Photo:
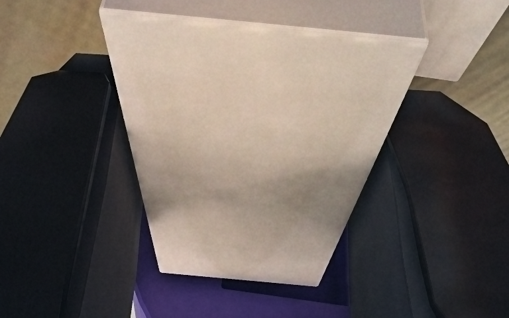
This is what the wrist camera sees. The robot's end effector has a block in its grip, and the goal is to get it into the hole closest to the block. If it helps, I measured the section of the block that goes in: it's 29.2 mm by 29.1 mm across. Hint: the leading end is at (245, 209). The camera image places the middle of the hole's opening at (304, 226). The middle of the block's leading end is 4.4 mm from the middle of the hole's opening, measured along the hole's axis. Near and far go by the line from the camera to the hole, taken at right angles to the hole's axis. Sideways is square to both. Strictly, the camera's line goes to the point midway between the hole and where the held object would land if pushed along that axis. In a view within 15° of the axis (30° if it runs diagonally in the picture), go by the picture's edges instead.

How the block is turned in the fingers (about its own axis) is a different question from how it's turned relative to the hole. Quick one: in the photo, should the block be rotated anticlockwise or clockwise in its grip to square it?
It should be rotated anticlockwise in its grip.
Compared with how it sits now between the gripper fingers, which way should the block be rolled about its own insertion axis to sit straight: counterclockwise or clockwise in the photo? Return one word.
counterclockwise
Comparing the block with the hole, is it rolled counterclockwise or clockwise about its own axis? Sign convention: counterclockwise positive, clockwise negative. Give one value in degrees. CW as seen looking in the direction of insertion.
1.3
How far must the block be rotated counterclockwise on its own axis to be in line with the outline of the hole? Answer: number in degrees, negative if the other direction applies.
-1.3
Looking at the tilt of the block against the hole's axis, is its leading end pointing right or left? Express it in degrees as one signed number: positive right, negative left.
4.5
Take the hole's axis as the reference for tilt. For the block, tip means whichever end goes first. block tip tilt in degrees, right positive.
4.5
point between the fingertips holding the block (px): (249, 120)
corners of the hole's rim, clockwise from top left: (238, 153), (375, 174), (379, 310), (220, 288)
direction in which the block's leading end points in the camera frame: [-0.06, 0.54, 0.84]
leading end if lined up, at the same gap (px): (309, 217)
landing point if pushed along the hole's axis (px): (242, 219)
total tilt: 4.7°
